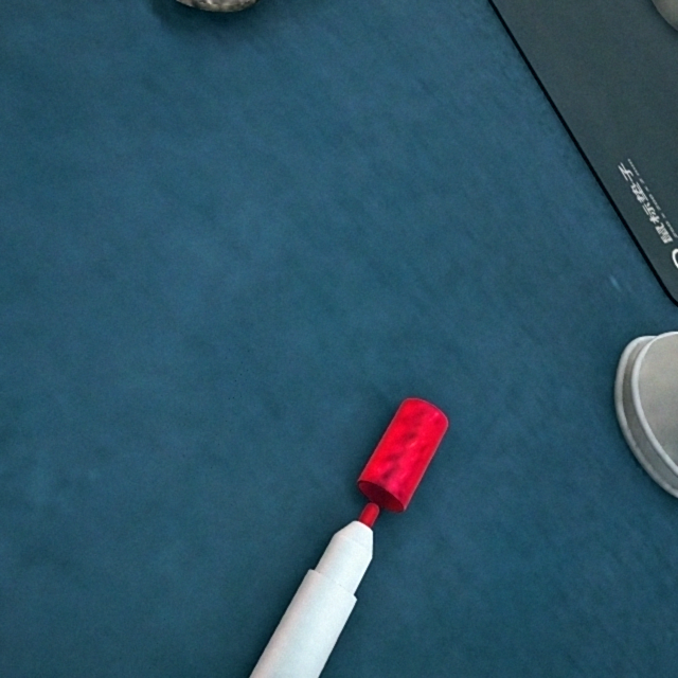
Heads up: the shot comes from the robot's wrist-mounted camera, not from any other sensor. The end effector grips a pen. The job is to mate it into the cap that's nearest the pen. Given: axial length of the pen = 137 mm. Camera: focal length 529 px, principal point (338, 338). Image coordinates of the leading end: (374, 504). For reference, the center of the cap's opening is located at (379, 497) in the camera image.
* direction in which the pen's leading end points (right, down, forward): [0.49, -0.72, 0.49]
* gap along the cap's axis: 3 mm
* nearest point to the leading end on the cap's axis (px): (375, 505)
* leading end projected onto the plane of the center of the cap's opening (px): (379, 496)
